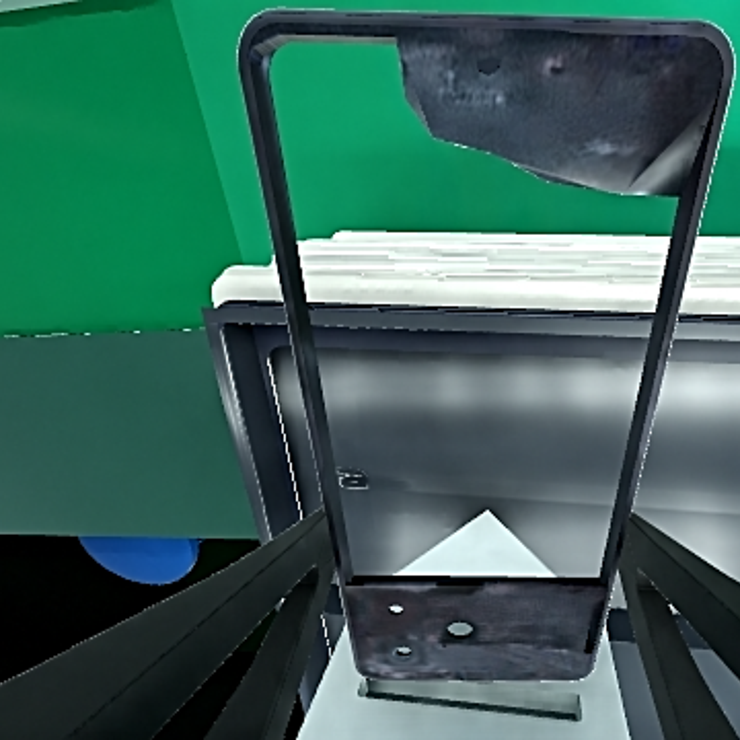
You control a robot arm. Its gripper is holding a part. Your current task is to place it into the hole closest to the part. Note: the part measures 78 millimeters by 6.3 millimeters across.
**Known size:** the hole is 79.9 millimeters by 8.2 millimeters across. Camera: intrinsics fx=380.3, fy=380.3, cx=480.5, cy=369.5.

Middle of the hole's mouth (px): (468, 695)
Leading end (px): (474, 672)
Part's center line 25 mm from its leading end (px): (475, 625)
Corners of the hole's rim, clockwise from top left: (364, 671), (579, 694), (583, 722), (355, 696)
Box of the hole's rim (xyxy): [355, 671, 583, 722]
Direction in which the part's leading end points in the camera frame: [-0.02, 0.91, 0.41]
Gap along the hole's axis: 17 mm
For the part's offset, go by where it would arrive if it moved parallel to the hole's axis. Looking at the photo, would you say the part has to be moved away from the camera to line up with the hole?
Yes
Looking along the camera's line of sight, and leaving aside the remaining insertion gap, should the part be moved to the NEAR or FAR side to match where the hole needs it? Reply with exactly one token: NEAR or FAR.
FAR
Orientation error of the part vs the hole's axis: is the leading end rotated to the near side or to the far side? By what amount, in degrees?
3 degrees to the far side
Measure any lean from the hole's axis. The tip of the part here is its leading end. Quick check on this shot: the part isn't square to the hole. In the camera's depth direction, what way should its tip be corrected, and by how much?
Toward the camera, 3°
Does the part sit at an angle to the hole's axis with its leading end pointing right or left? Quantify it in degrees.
1 degree left
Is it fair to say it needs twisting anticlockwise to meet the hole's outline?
No
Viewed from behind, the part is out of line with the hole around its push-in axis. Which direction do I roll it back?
Clockwise
